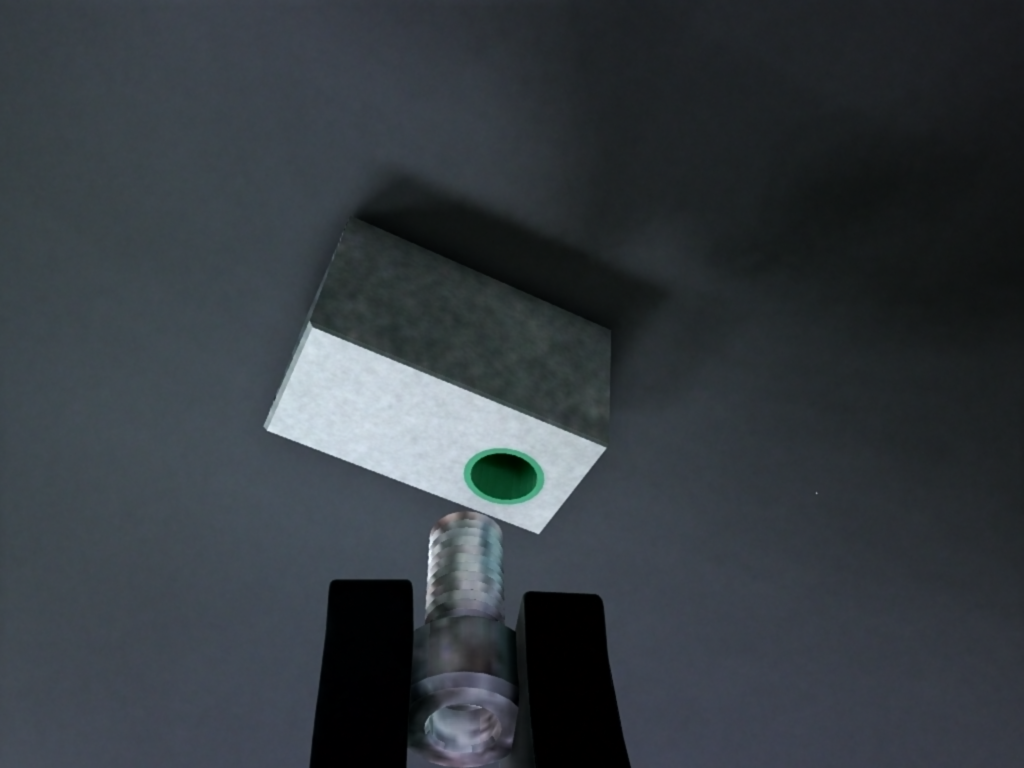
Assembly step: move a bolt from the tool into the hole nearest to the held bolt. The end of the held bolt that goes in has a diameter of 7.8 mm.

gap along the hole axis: 0.0181 m
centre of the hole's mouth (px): [503, 477]
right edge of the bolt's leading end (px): [502, 541]
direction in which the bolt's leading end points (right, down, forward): [-0.03, -0.57, 0.82]
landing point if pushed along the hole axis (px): [484, 424]
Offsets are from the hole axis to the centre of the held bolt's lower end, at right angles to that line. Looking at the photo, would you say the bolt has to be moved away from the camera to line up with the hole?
Yes
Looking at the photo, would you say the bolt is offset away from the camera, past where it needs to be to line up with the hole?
No
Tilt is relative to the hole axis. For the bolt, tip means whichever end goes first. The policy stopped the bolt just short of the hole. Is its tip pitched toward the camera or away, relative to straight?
Its tip is pitched away from the camera.
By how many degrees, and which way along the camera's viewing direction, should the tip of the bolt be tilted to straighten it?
7° toward the camera
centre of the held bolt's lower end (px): [466, 538]
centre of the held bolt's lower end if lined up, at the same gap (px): [489, 592]
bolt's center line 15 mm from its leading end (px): [464, 647]
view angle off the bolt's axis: 43 deg
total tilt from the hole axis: 9 deg
